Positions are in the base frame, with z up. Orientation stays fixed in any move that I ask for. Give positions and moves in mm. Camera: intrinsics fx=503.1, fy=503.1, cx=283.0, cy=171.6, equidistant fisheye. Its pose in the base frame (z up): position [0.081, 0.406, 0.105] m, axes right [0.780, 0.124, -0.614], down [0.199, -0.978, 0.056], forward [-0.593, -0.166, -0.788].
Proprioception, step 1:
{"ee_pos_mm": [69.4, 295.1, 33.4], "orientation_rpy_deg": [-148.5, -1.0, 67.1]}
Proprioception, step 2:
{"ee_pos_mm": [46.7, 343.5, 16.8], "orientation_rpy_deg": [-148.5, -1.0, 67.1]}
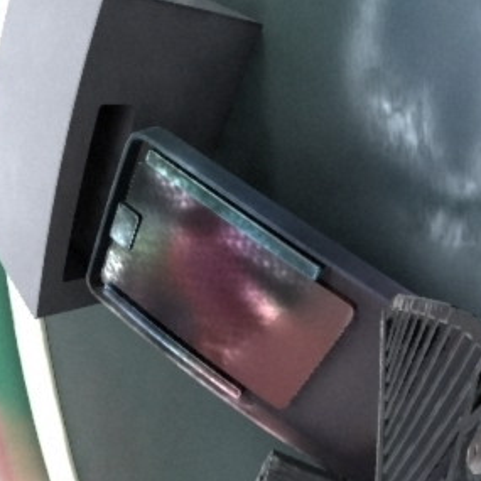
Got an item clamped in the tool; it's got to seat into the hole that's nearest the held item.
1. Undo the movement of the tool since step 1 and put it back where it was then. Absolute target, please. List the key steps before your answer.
Now at [46.7, 343.5, 16.8]
Move by [22.7, -48.4, 16.6]
x: 46.7 + 22.7 = 69.4
y: 343.5 - 48.4 = 295.1
z: 16.8 + 16.6 = 33.4
Final answer: [69.4, 295.1, 33.4]
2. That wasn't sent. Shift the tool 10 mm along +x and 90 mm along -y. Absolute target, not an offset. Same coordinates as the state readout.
[56.7, 253.5, 16.8]
